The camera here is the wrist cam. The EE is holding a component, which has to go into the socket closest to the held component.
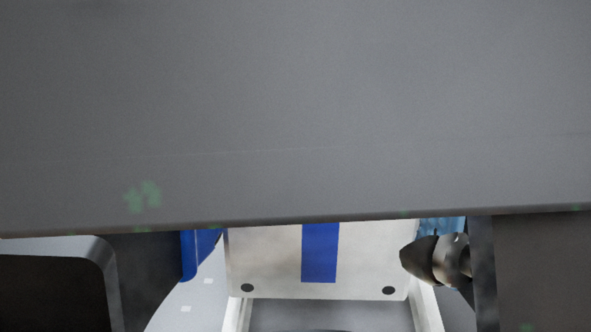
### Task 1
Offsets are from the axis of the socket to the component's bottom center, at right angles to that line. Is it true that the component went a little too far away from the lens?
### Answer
Yes

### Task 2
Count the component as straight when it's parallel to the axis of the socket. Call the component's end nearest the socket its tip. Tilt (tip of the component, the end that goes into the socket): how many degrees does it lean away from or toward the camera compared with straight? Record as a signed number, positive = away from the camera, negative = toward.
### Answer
15°

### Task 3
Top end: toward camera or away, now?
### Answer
toward

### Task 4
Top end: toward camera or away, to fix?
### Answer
away

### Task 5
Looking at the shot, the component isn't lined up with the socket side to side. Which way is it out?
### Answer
Left

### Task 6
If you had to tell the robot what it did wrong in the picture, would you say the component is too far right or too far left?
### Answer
I'd say it's too far left.

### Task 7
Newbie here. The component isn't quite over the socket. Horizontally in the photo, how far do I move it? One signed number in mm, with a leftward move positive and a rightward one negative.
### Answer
-5.2 mm
